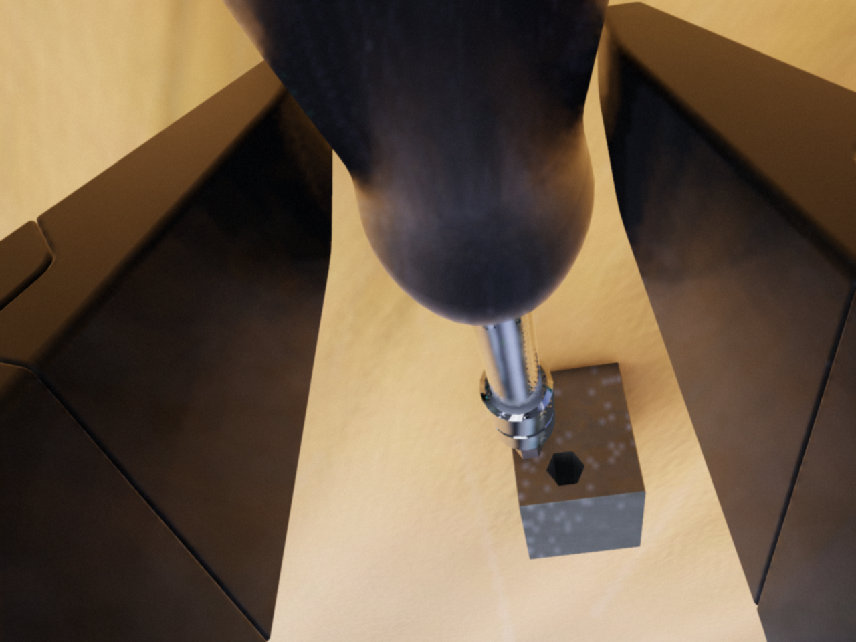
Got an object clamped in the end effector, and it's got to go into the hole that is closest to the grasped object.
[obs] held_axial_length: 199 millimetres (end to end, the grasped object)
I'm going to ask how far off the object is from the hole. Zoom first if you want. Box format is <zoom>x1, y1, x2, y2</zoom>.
<zoom>430, 370, 610, 550</zoom>
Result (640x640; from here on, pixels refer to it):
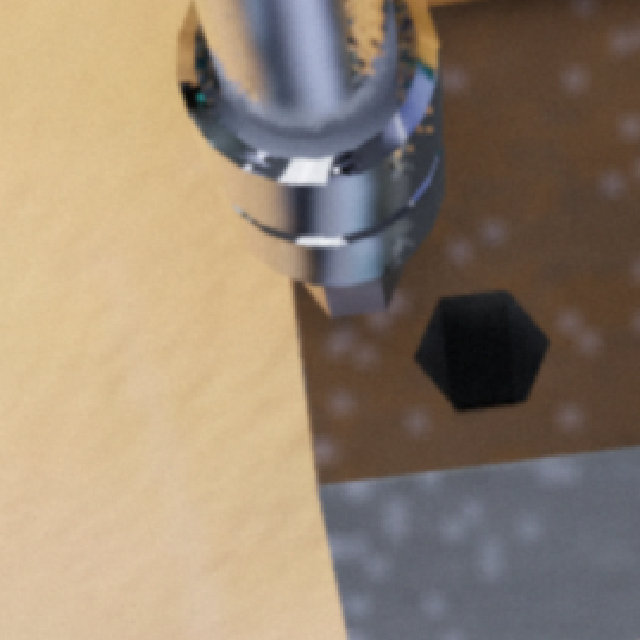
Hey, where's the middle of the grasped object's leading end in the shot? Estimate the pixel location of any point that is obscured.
(352, 270)
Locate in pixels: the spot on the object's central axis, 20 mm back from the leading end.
(335, 189)
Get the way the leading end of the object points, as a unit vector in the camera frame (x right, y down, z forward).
[0.15, 0.36, 0.92]
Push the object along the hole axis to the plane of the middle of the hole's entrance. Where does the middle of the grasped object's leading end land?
(368, 372)
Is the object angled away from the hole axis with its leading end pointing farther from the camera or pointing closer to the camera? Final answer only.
Farther
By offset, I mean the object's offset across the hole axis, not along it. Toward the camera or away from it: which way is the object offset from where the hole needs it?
Toward
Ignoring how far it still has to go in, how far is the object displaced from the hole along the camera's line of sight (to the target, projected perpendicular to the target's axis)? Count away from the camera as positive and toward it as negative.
-0.8 mm
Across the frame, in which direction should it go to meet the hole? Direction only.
right
